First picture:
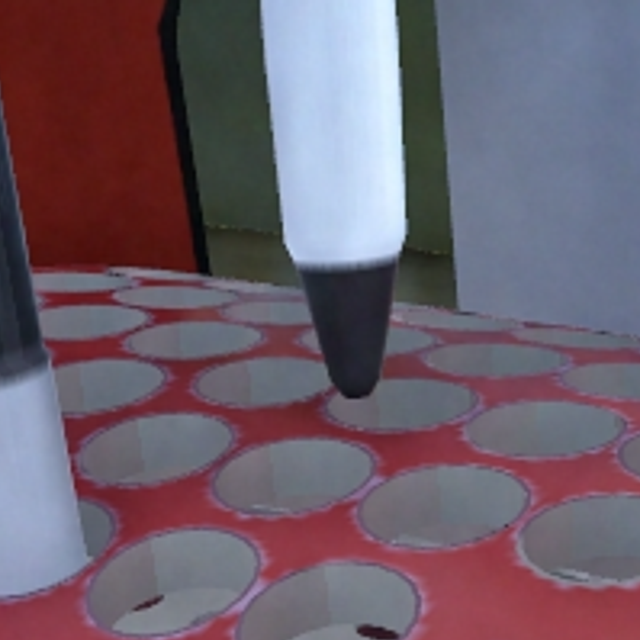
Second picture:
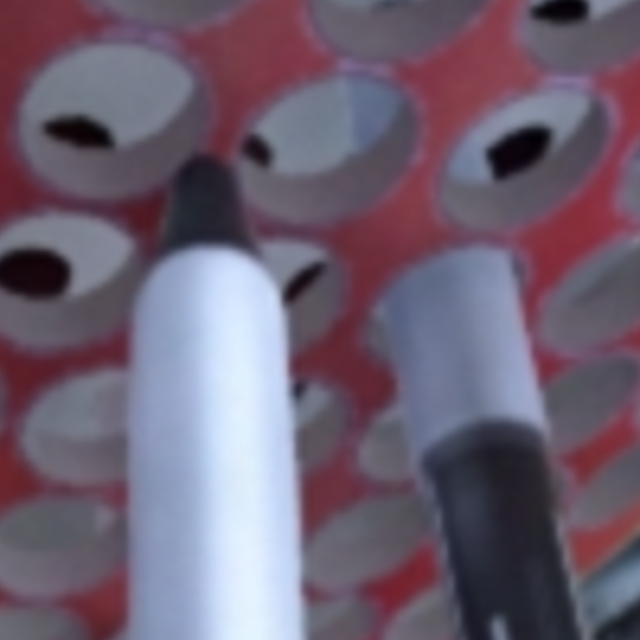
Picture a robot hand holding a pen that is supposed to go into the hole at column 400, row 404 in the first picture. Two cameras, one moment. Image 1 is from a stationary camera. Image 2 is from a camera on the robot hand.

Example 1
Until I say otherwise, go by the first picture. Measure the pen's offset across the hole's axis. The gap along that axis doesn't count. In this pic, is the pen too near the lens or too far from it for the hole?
Too near
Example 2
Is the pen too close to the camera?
Yes.
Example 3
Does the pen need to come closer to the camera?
No.
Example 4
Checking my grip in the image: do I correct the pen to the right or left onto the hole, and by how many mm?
Right, 3.6 mm
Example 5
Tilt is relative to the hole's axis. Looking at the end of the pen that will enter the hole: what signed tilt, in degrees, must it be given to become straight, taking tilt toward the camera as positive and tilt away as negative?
-6°
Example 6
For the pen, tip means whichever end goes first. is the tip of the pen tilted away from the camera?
no
